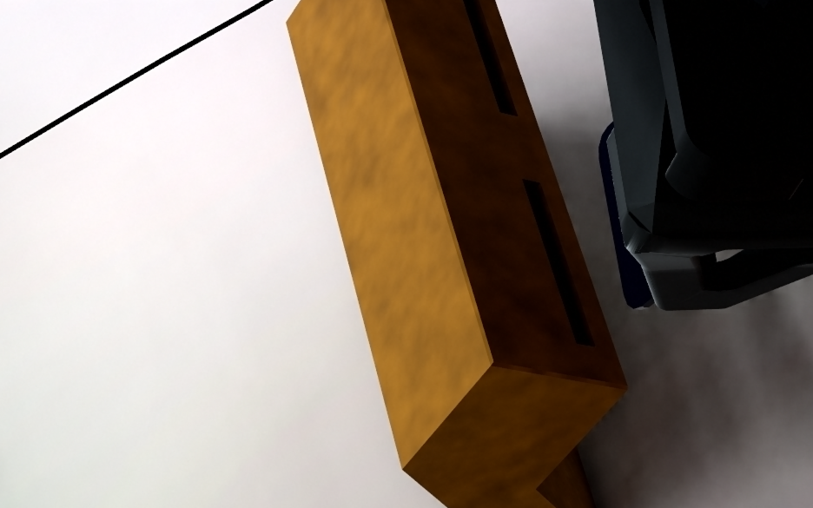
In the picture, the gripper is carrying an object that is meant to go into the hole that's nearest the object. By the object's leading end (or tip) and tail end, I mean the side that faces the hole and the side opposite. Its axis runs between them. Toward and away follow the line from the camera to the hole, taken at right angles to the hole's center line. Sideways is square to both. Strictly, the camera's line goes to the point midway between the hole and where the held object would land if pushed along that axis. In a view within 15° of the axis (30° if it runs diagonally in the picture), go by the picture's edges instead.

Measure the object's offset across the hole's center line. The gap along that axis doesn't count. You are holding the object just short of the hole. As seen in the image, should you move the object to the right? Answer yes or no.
No

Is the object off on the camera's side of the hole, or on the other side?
the other side

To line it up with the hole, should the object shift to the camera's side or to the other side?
the camera's side

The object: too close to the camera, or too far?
Too far

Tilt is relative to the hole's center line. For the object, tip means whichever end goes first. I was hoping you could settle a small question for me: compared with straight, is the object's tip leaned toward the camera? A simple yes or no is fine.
No

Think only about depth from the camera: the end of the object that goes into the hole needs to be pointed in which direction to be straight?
Toward the camera

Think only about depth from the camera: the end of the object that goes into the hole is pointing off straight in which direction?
Away from the camera
